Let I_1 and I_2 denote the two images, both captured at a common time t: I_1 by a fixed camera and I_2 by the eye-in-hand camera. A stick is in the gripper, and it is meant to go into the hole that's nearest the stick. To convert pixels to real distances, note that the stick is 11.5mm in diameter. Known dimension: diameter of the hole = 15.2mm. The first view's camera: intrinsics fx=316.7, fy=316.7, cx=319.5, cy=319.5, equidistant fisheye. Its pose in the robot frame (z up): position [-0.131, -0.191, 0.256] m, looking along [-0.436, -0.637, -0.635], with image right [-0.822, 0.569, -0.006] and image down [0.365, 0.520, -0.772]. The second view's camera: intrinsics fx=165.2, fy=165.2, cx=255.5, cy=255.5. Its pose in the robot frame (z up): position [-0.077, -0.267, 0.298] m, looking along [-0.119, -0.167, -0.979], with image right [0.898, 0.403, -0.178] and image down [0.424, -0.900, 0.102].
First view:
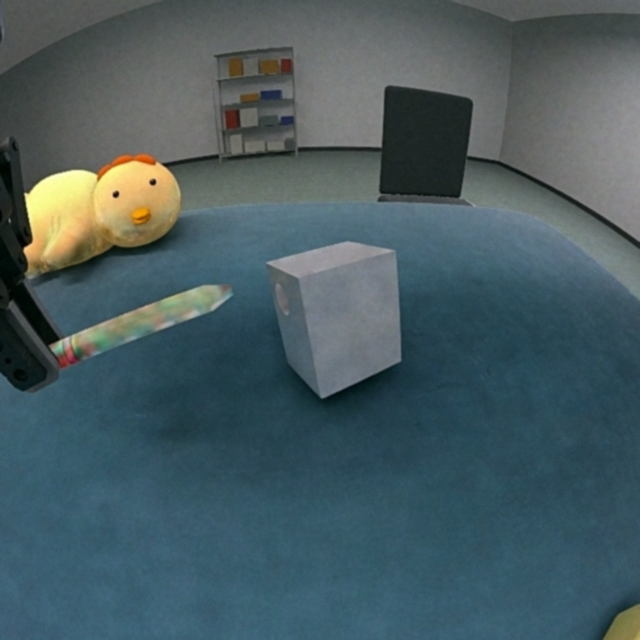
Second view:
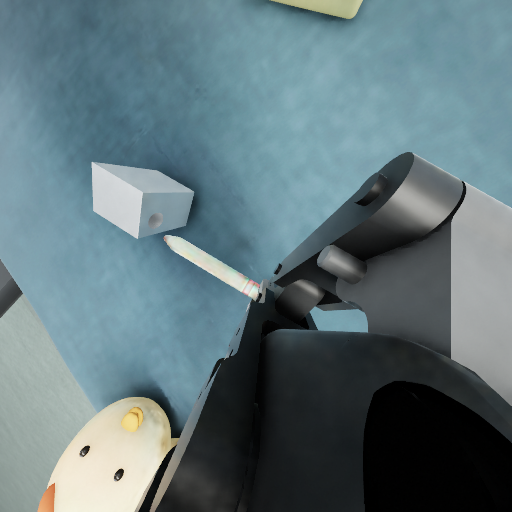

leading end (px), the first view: (232, 289)
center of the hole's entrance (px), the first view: (282, 299)
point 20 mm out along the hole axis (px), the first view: (240, 312)
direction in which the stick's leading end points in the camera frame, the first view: [0.87, -0.33, 0.36]
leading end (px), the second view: (165, 237)
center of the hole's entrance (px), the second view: (156, 220)
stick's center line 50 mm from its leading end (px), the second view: (219, 269)
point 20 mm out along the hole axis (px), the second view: (175, 232)
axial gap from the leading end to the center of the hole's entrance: 21.1 mm
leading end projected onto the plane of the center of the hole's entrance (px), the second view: (144, 223)
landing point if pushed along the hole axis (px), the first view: (276, 276)
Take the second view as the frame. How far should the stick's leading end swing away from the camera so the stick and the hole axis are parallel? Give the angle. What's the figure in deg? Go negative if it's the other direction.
1
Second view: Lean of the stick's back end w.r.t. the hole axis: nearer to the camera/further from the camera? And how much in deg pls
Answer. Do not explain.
further, 1°
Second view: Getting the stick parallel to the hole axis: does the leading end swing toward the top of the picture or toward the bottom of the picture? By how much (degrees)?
up, 1°
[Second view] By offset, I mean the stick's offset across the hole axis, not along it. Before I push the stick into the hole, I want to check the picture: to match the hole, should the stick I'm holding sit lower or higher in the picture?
higher
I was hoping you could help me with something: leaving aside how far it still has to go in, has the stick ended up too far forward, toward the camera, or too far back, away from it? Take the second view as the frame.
forward
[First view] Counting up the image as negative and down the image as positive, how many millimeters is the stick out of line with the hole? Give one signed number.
-10.8 mm
